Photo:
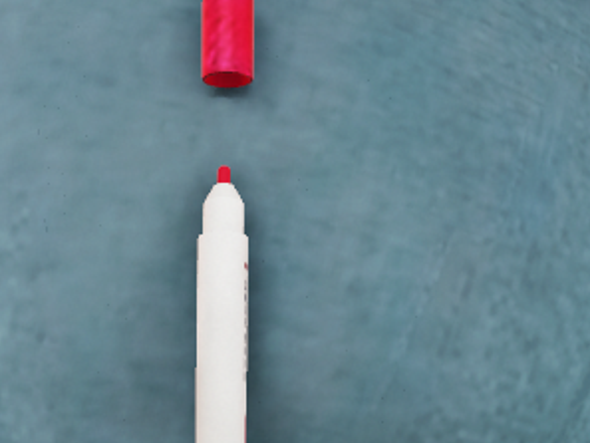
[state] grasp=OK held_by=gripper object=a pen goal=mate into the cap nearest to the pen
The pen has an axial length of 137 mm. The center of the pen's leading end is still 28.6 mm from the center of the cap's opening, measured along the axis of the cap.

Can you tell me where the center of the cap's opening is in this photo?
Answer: [227, 80]
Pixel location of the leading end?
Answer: [224, 166]
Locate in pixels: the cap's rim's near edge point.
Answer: [227, 72]
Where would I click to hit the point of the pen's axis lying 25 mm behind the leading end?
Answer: [223, 241]
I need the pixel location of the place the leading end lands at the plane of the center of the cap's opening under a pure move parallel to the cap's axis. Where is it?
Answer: [224, 82]
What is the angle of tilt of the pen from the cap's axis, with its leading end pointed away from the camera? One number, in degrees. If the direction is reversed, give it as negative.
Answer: 16
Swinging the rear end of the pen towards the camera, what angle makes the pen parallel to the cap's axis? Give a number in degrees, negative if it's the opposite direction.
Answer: -16
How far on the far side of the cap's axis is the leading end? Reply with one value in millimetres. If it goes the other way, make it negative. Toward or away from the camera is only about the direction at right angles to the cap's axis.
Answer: 2.1
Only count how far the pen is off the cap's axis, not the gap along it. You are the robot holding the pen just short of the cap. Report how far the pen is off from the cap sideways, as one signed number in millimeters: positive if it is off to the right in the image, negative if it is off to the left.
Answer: -1.0 mm
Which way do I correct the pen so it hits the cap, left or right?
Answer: right
